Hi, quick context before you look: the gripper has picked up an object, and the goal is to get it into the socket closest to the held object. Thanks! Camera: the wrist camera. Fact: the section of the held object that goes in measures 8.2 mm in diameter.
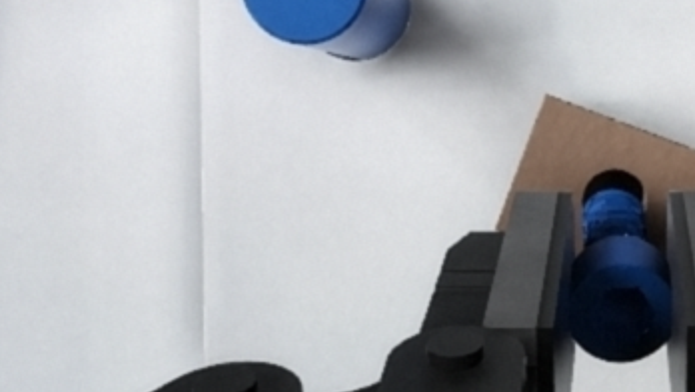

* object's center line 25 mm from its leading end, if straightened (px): (614, 232)

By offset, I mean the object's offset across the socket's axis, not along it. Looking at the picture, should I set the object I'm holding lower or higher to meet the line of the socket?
higher

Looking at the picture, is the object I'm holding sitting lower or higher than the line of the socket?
lower
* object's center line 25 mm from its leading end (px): (621, 302)
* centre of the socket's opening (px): (614, 201)
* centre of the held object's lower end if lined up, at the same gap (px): (614, 203)
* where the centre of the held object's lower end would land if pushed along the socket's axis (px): (613, 213)

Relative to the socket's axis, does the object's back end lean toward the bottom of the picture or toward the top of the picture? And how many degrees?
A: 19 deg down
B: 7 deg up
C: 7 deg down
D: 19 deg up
A

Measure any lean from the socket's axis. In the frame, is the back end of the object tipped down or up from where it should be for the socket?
down

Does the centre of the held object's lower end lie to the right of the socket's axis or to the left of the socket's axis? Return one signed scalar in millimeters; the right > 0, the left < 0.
-0.2

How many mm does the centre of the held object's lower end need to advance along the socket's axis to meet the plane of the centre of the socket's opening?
Unclear from nearly end-on: about 0 to 13 mm. A side view would settle it.
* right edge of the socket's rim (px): (647, 201)
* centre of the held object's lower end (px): (613, 215)

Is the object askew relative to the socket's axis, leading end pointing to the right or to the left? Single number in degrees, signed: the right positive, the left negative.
-2
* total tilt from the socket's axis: 19 deg
